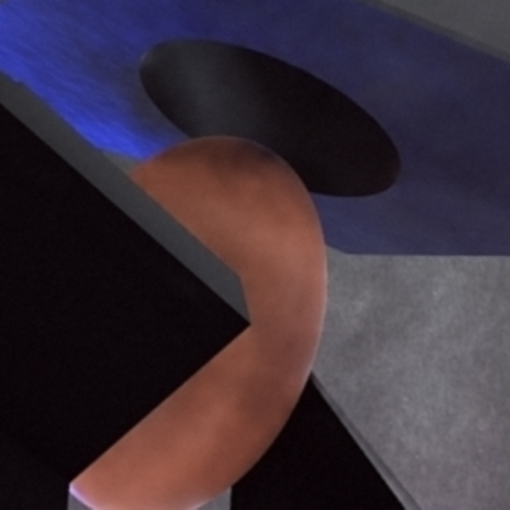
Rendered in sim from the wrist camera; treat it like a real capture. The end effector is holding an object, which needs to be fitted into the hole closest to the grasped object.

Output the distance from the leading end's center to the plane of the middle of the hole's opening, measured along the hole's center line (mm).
4.6 mm
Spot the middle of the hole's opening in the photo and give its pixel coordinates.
(263, 124)
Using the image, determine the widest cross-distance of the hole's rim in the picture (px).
282 px
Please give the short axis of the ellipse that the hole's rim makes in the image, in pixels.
115 px
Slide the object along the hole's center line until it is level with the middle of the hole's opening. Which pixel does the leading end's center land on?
(268, 126)
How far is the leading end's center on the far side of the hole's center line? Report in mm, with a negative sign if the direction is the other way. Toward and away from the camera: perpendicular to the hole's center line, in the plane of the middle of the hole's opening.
-0.4
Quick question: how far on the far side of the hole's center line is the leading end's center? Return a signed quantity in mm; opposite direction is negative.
-0.4
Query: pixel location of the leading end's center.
(258, 148)
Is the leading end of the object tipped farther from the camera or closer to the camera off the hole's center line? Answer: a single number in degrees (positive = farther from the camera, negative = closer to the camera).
-4
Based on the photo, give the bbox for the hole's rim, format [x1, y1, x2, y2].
[138, 38, 400, 197]
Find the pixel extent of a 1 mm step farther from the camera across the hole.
2.3
